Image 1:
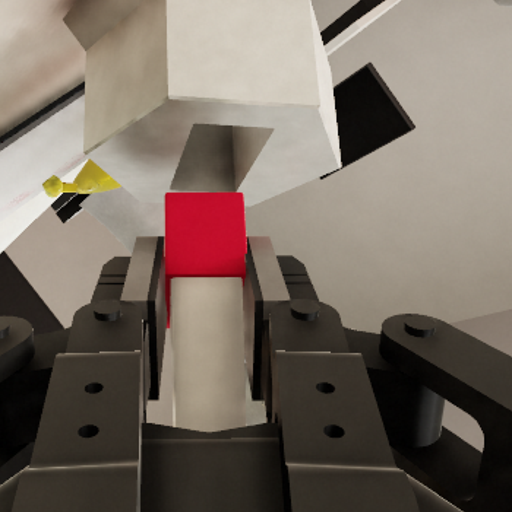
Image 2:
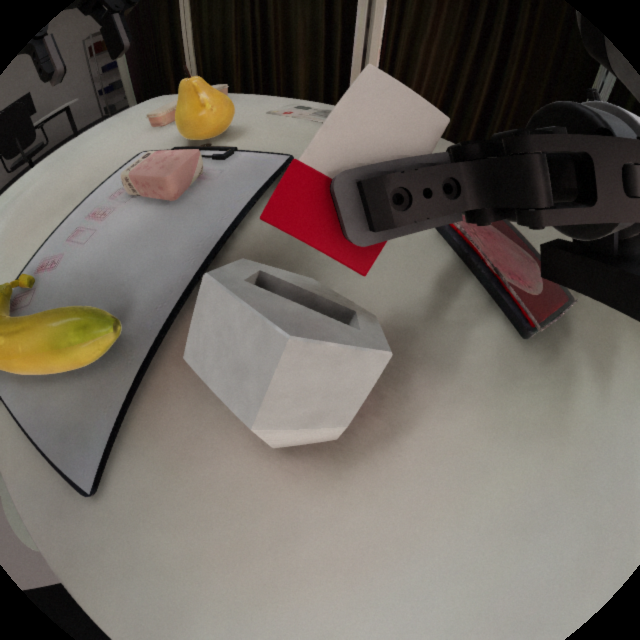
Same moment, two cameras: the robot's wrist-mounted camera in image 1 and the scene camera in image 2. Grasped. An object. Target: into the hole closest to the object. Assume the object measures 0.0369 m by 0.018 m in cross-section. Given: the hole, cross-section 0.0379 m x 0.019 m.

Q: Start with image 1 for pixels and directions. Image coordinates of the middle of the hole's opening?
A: (216, 162)
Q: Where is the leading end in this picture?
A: (200, 227)
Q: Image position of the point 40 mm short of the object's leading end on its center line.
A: (205, 385)
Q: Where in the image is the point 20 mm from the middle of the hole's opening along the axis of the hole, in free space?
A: (220, 236)
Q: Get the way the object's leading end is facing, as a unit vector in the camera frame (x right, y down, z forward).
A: [-0.02, -0.90, 0.43]
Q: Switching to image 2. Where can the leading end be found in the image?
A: (312, 244)
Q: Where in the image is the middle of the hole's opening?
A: (305, 297)
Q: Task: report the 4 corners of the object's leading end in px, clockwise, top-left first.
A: (258, 218), (265, 217), (353, 266), (365, 277)
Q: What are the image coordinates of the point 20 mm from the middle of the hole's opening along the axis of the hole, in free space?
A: (330, 240)
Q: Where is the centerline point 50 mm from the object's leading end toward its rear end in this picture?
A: (387, 122)
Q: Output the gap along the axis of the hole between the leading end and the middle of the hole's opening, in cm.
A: 1.61 cm
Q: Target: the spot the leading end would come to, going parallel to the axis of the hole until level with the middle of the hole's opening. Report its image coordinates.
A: (293, 288)
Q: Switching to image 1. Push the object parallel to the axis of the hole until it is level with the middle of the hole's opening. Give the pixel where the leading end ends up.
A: (198, 169)
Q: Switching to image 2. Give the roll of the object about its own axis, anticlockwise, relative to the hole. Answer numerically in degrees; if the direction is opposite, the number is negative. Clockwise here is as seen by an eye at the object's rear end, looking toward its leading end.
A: 8
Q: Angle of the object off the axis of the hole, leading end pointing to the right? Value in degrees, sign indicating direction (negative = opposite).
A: -6
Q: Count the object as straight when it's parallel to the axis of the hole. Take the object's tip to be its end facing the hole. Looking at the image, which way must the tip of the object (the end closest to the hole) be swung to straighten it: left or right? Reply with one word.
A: right
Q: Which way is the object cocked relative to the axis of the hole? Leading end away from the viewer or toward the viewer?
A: toward
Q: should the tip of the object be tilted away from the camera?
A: yes
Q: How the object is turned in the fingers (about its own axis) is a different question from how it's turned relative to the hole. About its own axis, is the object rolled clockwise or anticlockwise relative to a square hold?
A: clockwise
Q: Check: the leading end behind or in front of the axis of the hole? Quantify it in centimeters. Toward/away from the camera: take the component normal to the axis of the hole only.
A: behind, 0.40 cm
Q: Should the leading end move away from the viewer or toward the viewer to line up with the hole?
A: toward
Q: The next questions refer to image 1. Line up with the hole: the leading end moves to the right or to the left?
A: right
